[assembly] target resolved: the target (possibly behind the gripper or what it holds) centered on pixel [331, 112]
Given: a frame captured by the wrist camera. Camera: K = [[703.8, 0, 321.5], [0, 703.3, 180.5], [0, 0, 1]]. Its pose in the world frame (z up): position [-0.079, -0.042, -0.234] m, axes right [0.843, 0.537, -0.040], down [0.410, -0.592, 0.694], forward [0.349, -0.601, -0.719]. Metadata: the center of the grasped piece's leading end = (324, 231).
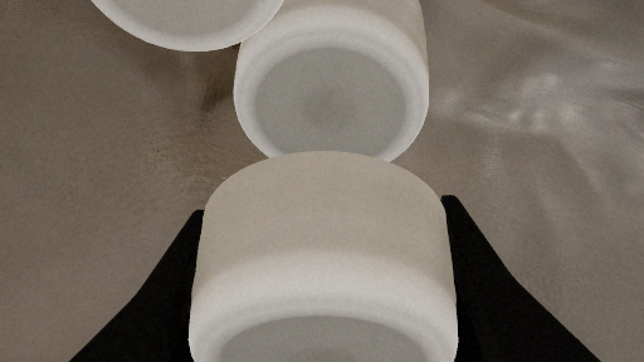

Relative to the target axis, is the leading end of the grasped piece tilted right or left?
Left

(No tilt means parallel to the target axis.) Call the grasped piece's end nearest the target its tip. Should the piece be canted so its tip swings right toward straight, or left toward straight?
Right

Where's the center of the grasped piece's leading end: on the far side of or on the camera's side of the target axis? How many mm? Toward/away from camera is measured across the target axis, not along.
Far side, 0.1 mm

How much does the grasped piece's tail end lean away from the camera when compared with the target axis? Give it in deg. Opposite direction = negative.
6

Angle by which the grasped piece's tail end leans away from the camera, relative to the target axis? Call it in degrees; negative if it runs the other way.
6

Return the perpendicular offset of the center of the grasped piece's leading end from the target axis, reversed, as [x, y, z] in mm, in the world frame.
[0.1, 0.2, 0.0]

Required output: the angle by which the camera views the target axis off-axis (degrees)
38°

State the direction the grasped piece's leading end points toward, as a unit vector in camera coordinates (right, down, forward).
[0.01, -0.77, 0.64]

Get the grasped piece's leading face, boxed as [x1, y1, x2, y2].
[203, 151, 446, 293]

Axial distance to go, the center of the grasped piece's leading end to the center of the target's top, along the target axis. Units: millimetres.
42.3 mm

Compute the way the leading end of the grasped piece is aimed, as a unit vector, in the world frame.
[-0.08, 0.08, -0.99]

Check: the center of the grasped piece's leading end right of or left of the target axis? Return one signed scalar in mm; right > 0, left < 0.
-0.2

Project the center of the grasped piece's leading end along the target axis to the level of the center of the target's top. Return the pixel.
(330, 112)
